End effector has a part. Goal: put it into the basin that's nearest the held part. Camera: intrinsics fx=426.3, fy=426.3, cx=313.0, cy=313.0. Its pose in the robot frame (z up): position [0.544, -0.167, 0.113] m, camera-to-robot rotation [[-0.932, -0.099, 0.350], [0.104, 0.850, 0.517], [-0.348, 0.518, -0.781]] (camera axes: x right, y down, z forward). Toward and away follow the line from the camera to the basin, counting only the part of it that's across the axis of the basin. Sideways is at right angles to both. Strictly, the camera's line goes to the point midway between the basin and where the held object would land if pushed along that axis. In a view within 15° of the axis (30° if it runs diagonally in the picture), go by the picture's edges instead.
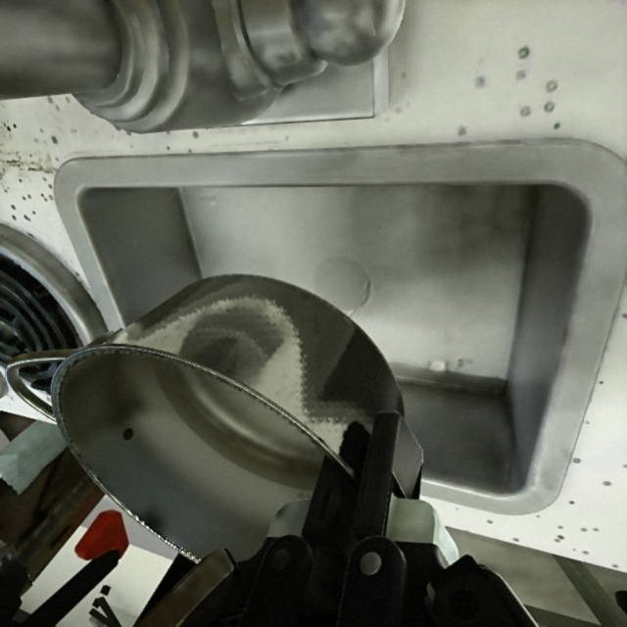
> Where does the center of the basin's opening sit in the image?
[297, 346]

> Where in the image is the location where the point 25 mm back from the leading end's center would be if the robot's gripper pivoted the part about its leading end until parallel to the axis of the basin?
[255, 417]

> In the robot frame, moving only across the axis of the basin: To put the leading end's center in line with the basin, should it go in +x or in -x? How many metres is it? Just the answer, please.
0.0011 m +x

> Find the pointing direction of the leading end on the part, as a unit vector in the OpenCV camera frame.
[0.37, -0.55, 0.75]

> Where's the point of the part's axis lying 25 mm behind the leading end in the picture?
[254, 418]

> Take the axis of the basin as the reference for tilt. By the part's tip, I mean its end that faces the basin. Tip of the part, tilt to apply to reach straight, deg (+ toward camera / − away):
-3°

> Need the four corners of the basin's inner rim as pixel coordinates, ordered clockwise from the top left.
[67, 186], [604, 182], [525, 503], [160, 419]

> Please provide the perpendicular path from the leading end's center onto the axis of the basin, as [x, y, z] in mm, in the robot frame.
[1.1, -0.6, 0.0]

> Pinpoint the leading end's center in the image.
[280, 378]

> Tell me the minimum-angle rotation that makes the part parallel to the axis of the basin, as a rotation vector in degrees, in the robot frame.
[2, -1, 0]

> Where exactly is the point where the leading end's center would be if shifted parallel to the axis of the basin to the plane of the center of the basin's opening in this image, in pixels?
[300, 347]

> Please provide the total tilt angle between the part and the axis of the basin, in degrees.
3
